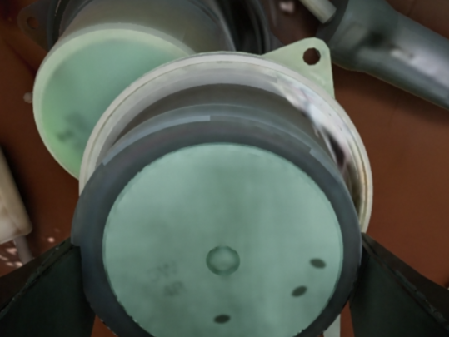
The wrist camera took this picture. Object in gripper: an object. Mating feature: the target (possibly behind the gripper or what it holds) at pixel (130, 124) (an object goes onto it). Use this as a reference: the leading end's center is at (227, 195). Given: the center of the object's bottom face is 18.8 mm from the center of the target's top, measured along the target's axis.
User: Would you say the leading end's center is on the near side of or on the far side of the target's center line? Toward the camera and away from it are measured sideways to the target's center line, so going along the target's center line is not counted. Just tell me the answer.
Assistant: Far side
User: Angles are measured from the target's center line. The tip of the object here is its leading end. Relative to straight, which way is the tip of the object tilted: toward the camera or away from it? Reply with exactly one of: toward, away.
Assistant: away
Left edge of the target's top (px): (31, 98)
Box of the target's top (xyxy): [31, 32, 226, 202]
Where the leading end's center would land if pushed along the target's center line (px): (231, 157)
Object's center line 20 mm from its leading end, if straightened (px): (220, 244)
